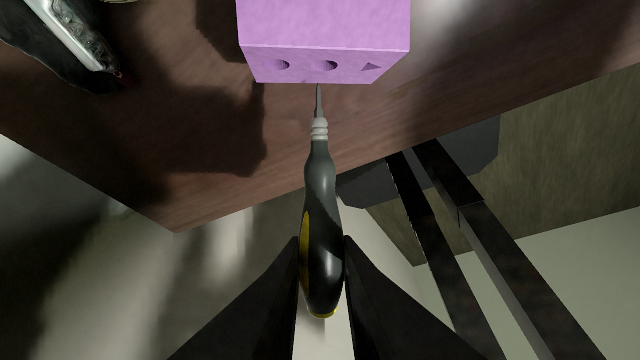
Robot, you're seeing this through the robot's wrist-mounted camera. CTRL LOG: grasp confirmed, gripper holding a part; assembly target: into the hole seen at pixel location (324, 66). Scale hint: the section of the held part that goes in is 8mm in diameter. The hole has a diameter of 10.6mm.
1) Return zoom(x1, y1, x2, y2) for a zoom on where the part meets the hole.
zoom(270, 50, 380, 160)
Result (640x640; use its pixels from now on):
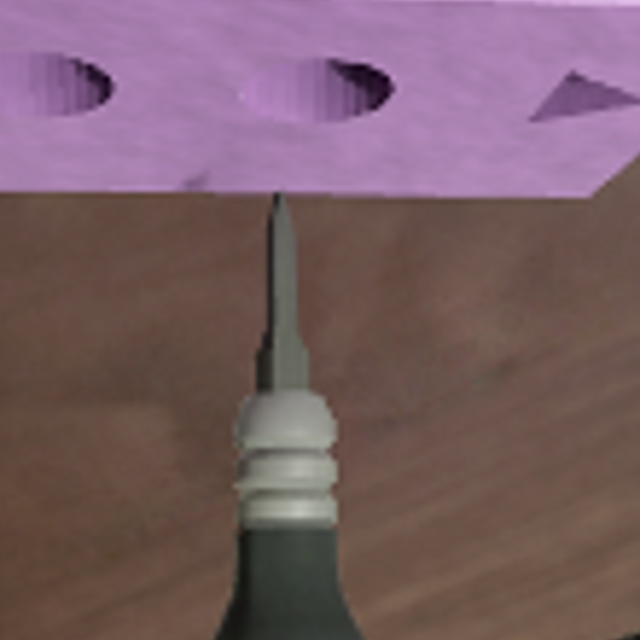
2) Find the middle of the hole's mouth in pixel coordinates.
(316, 93)
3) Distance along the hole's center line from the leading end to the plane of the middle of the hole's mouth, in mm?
4 mm
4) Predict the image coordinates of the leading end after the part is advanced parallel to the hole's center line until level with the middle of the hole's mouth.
(277, 133)
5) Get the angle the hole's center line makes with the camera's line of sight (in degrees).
69.1°
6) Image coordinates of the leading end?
(279, 191)
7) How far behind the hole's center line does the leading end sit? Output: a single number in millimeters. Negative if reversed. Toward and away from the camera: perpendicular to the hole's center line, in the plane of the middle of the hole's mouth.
7
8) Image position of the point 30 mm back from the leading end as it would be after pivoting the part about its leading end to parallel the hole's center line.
(292, 595)
